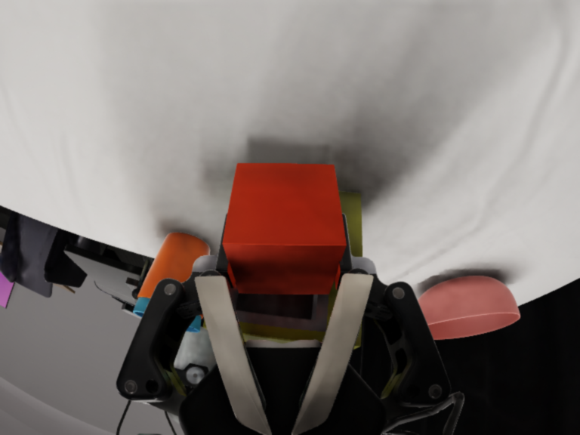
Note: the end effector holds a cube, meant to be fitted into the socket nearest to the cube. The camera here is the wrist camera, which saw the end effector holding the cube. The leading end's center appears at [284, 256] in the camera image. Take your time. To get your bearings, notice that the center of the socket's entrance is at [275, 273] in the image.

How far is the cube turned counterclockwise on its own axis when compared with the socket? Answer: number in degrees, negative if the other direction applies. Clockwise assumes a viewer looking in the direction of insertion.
6

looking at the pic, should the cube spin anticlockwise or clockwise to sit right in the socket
clockwise

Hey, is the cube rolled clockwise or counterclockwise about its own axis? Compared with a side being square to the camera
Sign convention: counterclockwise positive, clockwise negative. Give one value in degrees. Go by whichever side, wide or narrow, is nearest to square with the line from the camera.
0

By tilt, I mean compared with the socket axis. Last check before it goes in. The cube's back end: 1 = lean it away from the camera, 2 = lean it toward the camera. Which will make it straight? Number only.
2

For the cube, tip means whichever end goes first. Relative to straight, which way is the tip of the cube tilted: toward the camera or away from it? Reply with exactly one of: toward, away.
toward

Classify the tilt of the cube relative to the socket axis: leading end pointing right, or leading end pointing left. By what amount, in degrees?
0 degrees

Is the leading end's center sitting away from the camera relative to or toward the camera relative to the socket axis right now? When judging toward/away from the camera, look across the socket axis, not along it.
Away

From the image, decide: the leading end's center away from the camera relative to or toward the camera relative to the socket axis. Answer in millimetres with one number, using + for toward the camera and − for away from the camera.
-10.6

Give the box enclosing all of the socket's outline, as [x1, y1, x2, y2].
[225, 231, 321, 320]

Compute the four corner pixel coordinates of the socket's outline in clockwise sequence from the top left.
[241, 231], [321, 240], [315, 320], [225, 308]

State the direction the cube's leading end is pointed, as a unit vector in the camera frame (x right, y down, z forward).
[-0.02, 0.62, 0.78]

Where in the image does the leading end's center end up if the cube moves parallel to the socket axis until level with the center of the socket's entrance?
[284, 258]

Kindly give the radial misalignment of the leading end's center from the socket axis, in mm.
12.0 mm
